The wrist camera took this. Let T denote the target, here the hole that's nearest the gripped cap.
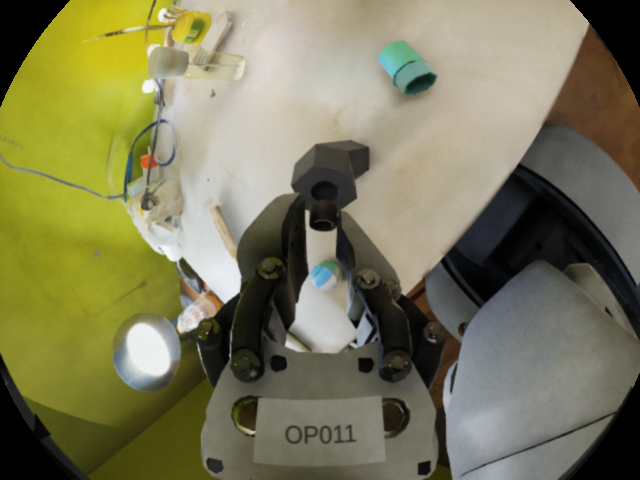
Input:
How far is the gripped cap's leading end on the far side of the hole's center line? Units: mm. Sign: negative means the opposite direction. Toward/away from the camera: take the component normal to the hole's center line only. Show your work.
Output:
Leading end at (323, 208), hole at (324, 192)
Gap along the axis ≈ 17.9 mm
Pushed straight in, it lands at (323, 188)
Its miss has a component of 4.2 px to the near side
Scale that way ≈ 1.25 px/mm
Offset = 4.2 / 1.25 = 3.4 mm
Final answer: -3.4

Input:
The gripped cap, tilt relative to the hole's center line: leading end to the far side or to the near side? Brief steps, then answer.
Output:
If it were straight, the gripped cap would be seen about 44° from end-on
It's seen about 56° from end-on
Its rear end leans 56 - 44 = 12° to the far side, so its leading end points to the near side
Final answer: Near side
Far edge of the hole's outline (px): (324, 202)
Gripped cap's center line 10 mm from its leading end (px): (323, 223)
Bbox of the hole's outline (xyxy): [310, 181, 338, 202]
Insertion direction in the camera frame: [0.03, -0.78, 0.62]
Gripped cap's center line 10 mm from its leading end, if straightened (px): (323, 221)
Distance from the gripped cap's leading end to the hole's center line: 3.4 mm
